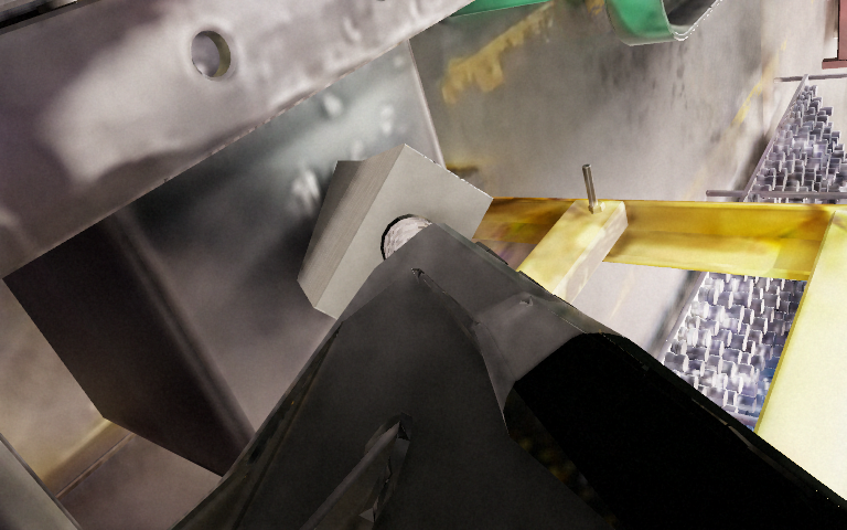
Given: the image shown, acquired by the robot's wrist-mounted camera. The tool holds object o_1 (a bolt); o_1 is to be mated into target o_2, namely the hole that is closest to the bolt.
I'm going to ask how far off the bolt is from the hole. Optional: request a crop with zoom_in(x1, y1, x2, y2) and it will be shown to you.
zoom_in(320, 180, 440, 300)
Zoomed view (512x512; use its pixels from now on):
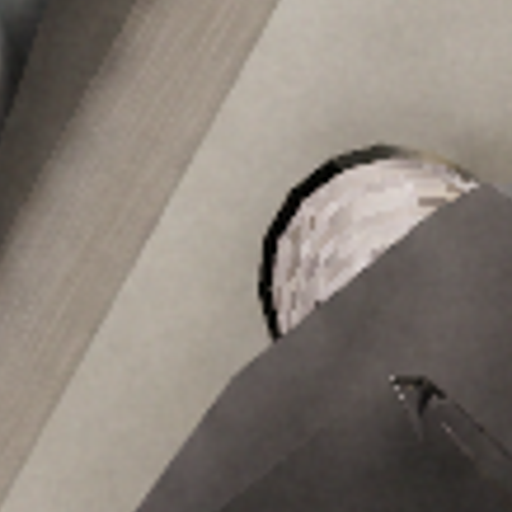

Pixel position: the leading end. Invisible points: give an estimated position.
[395, 275]

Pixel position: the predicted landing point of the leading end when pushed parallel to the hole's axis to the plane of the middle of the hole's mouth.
[380, 271]

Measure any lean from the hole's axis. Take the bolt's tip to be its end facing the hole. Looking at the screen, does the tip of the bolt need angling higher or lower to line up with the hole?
Lower

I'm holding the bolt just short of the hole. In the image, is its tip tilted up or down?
Up

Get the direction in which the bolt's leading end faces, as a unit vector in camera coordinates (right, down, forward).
[-0.12, -0.29, 0.95]

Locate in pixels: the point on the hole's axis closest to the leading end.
[405, 283]

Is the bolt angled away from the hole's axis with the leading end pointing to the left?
No

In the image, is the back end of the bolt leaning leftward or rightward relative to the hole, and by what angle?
Leftward, 8°

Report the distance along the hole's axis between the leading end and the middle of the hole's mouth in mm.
Can't tell exactly from nearly end-on: probably 1 to 13 mm. A side view would help.

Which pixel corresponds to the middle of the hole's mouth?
[391, 279]

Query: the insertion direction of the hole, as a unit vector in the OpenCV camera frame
[-0.25, -0.09, 0.96]

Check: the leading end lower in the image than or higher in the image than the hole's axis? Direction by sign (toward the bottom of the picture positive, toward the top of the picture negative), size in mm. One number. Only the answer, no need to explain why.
-0.3
